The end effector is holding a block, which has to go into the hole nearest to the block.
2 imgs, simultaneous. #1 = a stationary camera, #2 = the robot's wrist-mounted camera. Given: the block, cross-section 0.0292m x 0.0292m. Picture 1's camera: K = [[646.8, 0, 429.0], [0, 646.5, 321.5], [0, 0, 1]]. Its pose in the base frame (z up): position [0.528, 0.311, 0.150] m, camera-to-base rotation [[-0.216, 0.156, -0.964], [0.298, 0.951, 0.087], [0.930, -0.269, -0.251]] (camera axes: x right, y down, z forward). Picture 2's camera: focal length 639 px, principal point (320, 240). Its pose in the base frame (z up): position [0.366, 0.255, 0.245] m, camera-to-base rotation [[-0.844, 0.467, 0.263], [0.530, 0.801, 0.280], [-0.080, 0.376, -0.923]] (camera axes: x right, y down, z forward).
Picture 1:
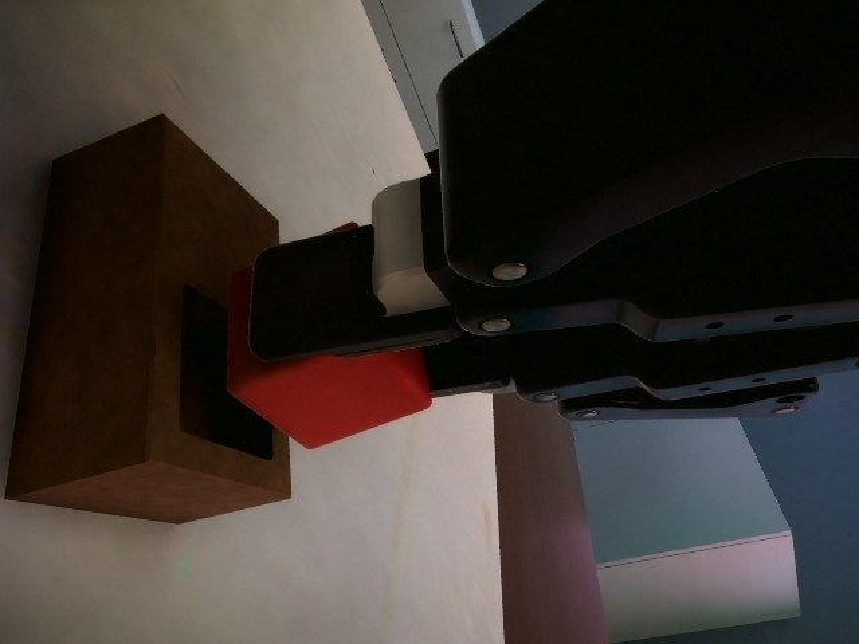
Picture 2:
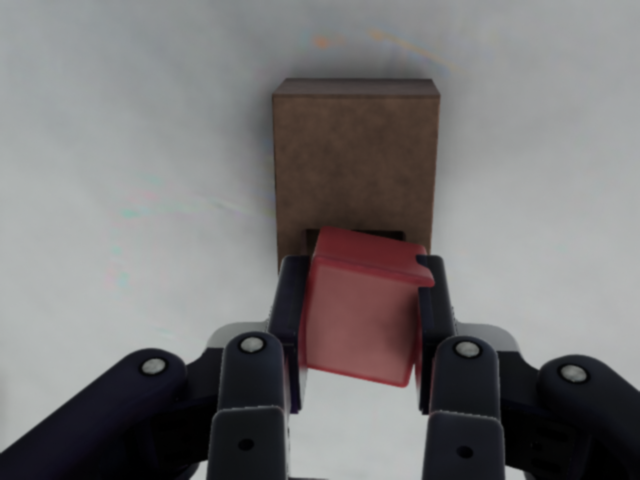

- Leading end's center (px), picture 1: (268, 364)
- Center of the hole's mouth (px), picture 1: (230, 376)
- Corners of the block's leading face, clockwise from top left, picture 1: (226, 271), (302, 343), (308, 454), (222, 392)
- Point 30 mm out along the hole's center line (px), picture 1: (363, 337)
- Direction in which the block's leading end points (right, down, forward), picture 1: [-0.91, 0.35, 0.20]
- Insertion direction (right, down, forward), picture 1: [-0.93, 0.27, 0.25]
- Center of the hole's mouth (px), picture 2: (352, 277)
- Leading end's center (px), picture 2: (362, 282)
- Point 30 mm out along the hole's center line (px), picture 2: (348, 329)
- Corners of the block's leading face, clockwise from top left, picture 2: (321, 223), (426, 244), (401, 339), (302, 318)
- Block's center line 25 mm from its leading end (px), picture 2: (361, 318)
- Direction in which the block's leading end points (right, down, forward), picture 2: [0.07, -0.28, 0.96]
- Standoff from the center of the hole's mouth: 7 mm
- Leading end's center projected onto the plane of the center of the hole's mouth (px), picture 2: (363, 272)
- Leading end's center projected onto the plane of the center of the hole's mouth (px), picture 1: (239, 372)
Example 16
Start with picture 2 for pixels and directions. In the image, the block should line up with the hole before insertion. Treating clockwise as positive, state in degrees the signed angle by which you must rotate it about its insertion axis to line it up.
-10.9°
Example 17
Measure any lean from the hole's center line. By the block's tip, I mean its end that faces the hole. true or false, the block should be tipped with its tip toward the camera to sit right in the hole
true
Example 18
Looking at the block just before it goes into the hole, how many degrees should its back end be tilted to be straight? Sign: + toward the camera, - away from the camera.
-5.7°
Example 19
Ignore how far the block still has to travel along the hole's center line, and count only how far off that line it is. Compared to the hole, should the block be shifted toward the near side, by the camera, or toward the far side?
Toward the far side, 2 mm.
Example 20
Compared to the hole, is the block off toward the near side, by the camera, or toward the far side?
Toward the near side, 2 mm.
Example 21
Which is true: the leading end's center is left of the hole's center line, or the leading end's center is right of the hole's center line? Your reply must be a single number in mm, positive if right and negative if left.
3
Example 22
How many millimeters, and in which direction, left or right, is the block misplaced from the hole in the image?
3 mm, right
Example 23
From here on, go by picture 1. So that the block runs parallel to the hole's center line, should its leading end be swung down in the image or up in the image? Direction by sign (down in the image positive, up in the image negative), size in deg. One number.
-4.9
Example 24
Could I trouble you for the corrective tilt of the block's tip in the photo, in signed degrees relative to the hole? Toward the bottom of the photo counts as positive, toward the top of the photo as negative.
-4.9°
